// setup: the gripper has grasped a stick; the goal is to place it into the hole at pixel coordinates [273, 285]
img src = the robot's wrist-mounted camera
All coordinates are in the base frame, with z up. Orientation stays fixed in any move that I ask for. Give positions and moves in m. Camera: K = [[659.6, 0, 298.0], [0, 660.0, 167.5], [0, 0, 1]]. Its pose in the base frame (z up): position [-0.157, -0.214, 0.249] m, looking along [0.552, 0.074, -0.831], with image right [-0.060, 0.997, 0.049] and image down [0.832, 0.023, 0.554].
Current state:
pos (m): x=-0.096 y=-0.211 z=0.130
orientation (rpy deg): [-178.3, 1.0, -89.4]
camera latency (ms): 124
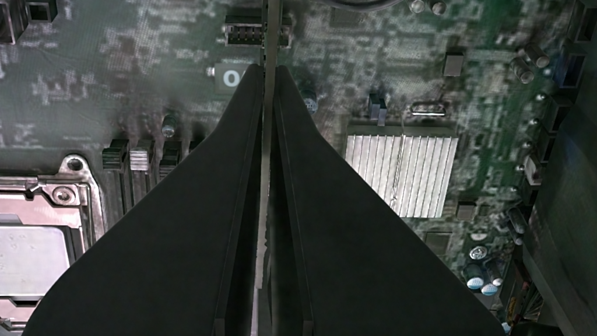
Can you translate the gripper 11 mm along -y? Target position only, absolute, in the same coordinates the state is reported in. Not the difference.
x=-0.096 y=-0.222 z=0.130

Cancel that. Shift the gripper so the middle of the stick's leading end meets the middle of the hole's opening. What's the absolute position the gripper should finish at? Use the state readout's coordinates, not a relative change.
x=-0.080 y=-0.206 z=0.132
